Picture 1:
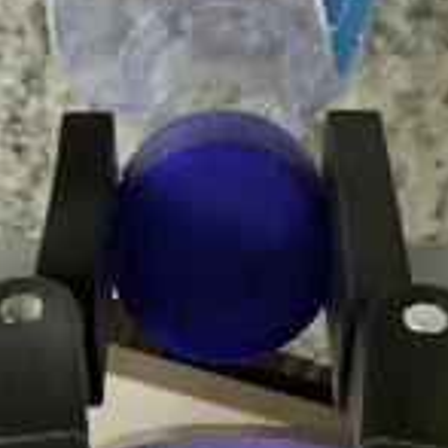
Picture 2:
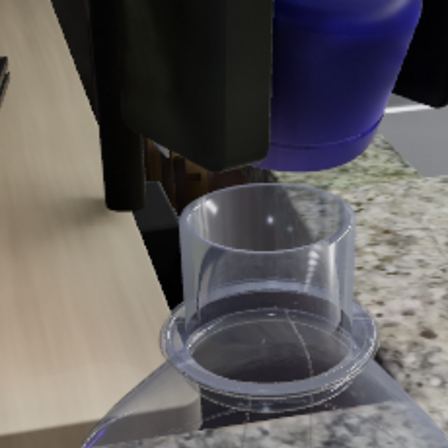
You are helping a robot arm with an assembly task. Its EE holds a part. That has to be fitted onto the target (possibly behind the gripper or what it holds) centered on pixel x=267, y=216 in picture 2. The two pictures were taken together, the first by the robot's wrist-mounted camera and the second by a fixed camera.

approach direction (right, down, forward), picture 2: [0.03, 0.85, 0.52]
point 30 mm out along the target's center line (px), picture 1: (225,270)
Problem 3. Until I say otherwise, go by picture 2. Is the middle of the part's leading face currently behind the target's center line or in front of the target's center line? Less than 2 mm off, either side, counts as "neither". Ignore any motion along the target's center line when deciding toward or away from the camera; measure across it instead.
neither
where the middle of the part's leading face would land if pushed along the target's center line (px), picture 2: (268,216)
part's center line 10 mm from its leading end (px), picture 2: (285,33)
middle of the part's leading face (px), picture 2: (267,97)
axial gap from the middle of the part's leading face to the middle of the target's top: 17.4 mm
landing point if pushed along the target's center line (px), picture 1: (218,142)
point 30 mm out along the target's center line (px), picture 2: (264,2)
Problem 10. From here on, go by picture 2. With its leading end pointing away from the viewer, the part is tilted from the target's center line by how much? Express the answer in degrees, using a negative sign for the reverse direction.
+18
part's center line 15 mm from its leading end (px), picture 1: (222,244)
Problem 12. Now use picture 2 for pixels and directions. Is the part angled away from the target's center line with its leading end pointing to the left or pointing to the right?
left
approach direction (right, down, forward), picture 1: [0.03, -0.60, 0.80]
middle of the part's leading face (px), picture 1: (221,212)
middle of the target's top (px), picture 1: (220,141)
